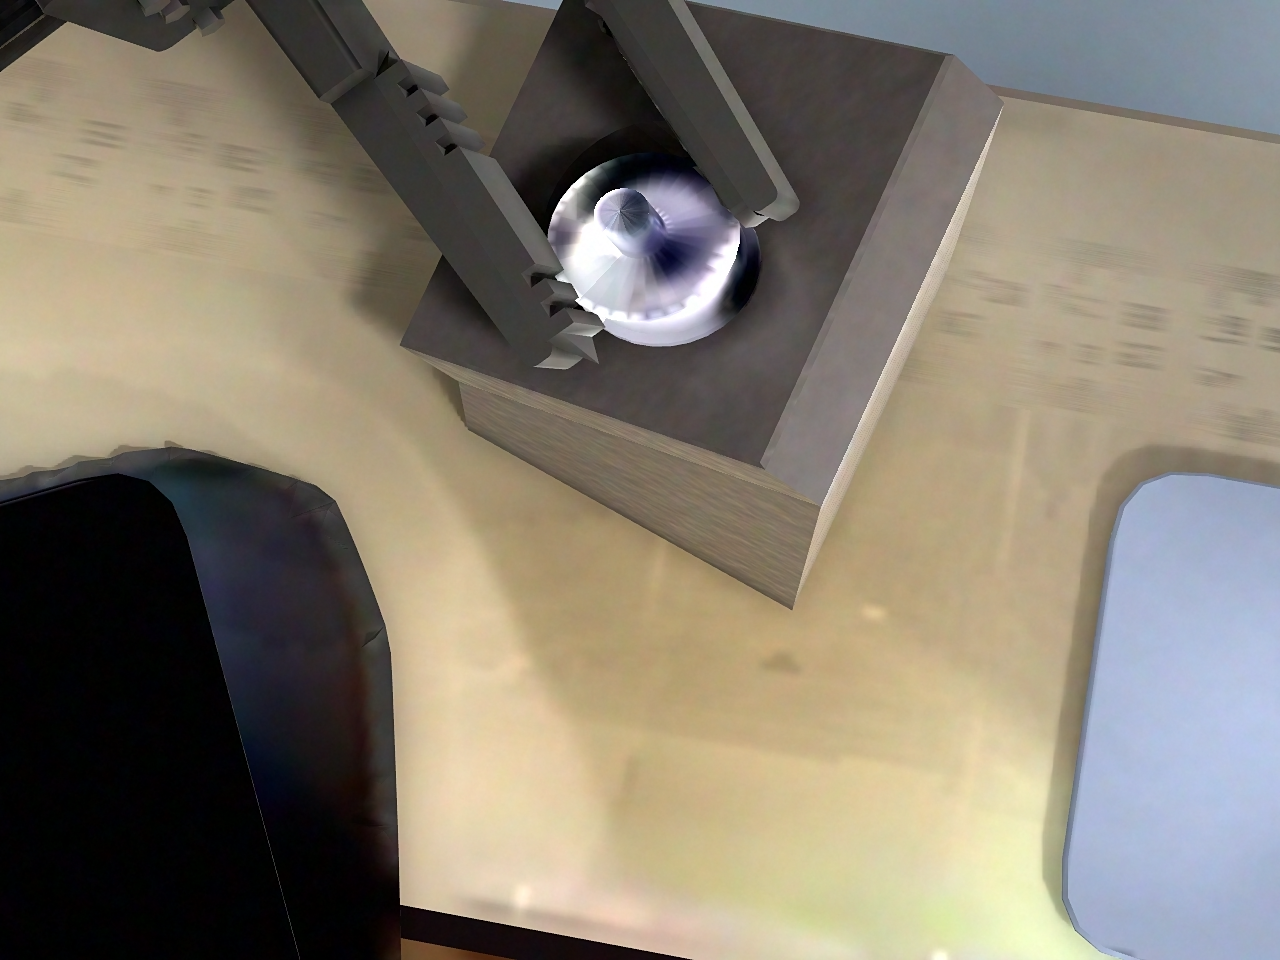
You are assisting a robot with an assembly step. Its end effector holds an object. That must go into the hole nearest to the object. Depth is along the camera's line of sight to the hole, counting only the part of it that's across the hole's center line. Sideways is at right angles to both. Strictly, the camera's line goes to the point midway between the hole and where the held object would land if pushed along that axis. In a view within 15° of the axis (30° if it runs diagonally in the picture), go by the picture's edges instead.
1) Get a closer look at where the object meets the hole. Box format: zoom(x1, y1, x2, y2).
zoom(440, 0, 1040, 600)
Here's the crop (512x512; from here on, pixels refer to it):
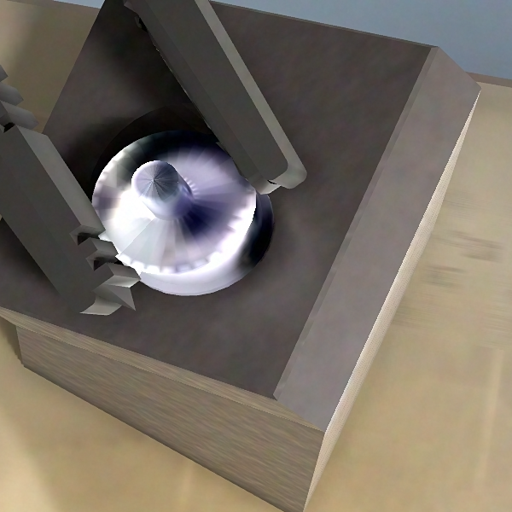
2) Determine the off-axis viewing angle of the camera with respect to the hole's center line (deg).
44.0 deg
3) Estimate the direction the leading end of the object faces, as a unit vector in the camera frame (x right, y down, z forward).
[0.40, 0.33, 0.85]
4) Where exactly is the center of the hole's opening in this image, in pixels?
(169, 183)
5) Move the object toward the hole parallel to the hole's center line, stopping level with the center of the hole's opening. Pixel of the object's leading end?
(202, 232)
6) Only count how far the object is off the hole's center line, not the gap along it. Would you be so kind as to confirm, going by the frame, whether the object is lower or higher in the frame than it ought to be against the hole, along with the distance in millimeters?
Lower, 2.8 mm
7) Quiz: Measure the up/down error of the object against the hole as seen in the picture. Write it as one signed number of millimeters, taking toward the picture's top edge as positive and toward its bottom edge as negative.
-2.8 mm
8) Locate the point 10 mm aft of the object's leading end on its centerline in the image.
(163, 196)
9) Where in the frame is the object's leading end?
(192, 225)
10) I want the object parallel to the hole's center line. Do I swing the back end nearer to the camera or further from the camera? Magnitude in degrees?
further, 9.5 deg
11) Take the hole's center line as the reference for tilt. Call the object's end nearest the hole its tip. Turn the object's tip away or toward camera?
toward
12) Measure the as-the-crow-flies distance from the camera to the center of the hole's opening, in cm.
35.1 cm
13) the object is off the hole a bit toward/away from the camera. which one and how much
toward, 10.9 mm
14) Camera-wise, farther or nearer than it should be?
Nearer
